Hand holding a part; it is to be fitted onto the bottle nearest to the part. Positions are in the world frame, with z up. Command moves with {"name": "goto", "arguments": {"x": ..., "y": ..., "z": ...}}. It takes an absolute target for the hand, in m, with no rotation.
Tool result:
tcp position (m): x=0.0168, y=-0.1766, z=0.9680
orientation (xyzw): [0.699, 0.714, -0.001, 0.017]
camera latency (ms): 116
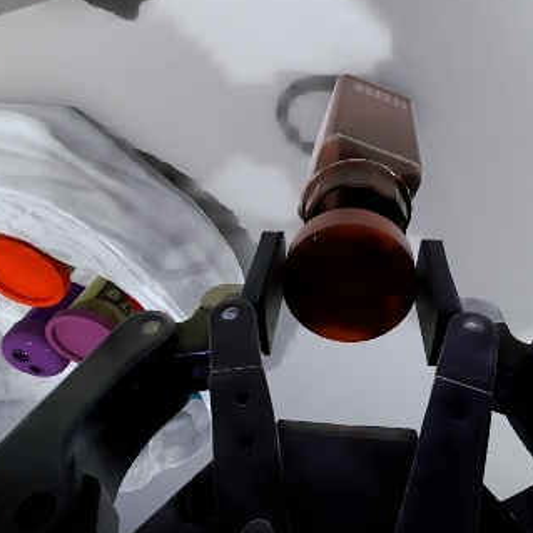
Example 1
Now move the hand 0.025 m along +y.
{"name": "goto", "arguments": {"x": 0.0168, "y": -0.1516, "z": 0.9680}}
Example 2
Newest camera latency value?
116 ms
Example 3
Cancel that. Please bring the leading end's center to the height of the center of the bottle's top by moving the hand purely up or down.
{"name": "goto", "arguments": {"x": 0.0168, "y": -0.1766, "z": 0.9528}}
